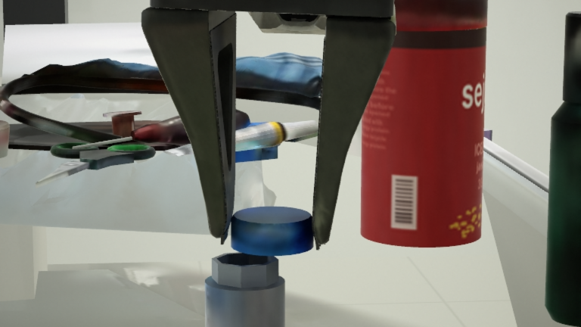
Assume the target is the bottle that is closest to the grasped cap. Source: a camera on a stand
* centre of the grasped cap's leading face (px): [272, 245]
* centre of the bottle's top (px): [244, 258]
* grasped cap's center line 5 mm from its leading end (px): [272, 229]
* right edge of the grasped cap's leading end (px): [313, 245]
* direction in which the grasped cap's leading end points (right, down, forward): [-0.01, 0.98, 0.19]
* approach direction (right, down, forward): [0.00, 0.99, 0.17]
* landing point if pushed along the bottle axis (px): [272, 255]
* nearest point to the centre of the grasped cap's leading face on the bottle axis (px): [244, 248]
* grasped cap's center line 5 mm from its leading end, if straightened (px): [272, 229]

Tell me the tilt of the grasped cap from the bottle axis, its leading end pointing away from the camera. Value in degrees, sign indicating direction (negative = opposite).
1.4

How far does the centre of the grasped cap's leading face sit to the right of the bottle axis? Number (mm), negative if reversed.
8

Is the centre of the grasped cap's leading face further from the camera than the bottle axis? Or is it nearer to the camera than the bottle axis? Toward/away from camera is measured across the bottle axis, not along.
further

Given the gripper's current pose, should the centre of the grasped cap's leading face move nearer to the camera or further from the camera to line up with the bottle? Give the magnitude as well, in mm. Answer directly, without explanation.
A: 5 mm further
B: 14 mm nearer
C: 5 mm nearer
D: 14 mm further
C
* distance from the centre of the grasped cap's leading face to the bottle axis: 10 mm
